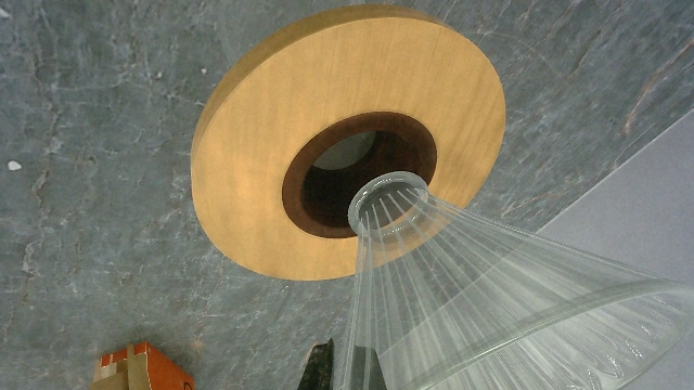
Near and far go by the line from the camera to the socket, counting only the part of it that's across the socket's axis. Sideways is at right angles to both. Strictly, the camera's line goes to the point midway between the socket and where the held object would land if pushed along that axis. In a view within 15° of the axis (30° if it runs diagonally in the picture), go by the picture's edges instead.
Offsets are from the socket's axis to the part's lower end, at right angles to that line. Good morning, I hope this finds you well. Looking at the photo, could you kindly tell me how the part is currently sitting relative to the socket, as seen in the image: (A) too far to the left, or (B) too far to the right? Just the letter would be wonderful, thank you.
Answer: B
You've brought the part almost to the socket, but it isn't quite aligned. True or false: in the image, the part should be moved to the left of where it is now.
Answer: True
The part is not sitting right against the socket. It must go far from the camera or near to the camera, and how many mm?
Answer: Near to the camera, by 12.2 mm.
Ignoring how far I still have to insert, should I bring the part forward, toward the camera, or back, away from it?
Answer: I should bring it forward.
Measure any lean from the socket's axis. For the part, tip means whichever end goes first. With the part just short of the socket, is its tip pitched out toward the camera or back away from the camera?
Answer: Back away from the camera
